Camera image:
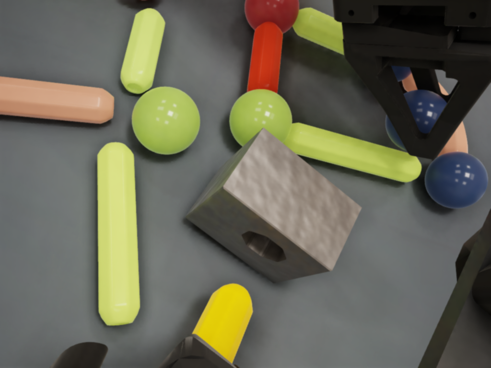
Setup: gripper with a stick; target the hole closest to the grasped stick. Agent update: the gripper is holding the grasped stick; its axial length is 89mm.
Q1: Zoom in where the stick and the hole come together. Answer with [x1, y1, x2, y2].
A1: [140, 198, 310, 368]
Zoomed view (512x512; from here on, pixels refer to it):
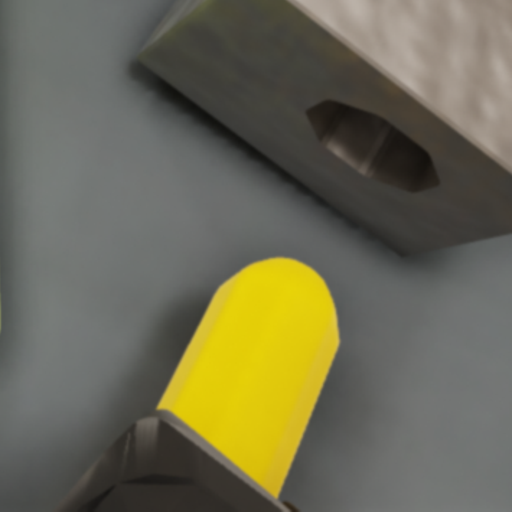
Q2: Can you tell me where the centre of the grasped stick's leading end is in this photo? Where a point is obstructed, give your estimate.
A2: (293, 283)
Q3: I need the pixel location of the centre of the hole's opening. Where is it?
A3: (372, 147)
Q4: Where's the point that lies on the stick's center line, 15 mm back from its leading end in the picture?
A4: (255, 365)
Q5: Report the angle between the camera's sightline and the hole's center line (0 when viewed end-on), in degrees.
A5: 67.4
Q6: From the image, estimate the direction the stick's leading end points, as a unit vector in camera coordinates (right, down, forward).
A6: [0.33, -0.57, 0.76]
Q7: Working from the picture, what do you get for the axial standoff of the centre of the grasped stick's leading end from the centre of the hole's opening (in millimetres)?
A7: 23.9
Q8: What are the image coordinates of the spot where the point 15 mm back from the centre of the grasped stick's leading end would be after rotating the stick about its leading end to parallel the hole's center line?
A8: (240, 374)
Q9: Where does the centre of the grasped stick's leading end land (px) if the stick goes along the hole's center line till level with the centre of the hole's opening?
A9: (369, 151)
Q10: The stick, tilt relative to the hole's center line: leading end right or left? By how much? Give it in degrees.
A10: 4.5° left
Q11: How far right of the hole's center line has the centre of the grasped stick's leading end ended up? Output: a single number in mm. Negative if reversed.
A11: -0.1
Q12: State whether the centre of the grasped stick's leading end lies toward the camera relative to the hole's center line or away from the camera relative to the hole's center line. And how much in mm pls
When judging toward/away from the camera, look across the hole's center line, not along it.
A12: 1.9 mm away
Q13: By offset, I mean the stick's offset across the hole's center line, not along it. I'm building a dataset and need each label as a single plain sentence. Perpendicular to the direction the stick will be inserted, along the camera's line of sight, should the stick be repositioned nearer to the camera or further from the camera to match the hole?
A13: It should be repositioned nearer to the camera.
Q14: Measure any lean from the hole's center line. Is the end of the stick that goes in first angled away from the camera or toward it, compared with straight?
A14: away
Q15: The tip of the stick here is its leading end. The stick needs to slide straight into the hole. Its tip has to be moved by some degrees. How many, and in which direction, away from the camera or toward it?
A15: 20.5 degrees, toward the camera.
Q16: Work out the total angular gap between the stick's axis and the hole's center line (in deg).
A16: 21.0
